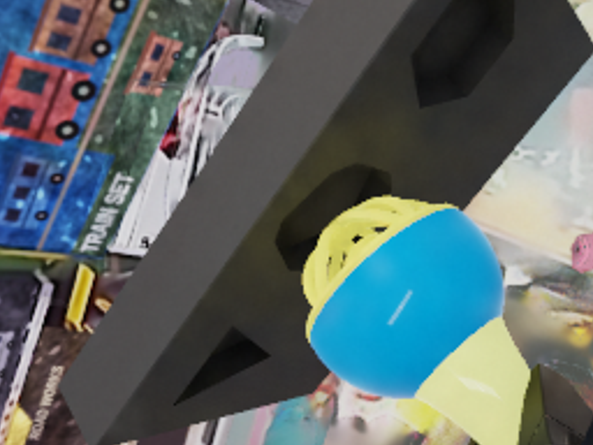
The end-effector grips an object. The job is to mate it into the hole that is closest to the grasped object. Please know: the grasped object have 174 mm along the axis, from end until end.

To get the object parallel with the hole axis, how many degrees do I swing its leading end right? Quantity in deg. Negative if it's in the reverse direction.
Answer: 0
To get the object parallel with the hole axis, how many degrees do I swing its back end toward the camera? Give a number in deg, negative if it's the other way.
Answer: +5
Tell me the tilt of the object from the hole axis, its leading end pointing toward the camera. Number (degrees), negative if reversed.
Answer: +5
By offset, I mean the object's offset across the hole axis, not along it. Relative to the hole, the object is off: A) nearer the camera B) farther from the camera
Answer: A
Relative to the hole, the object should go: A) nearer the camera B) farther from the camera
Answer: B
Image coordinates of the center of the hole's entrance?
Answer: [336, 218]
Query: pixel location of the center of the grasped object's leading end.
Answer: [341, 225]
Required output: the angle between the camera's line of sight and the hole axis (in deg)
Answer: 60
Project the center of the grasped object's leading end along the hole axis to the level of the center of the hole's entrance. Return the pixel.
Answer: [321, 202]
